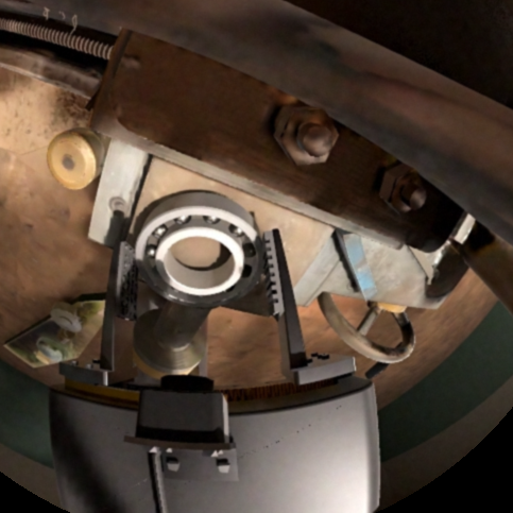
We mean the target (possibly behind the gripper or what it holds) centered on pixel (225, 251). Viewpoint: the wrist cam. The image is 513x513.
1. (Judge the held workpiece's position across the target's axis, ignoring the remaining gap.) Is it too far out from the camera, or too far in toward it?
Too far in toward the camera, 7.0 mm.
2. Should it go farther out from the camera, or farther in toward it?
Farther out from the camera, 7.0 mm.
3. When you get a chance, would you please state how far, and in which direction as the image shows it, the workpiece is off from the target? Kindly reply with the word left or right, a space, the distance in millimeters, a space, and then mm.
left 14.6 mm
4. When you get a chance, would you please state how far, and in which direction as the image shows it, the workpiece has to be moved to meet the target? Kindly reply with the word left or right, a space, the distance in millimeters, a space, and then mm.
right 14.6 mm
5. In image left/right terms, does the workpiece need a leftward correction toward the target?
No
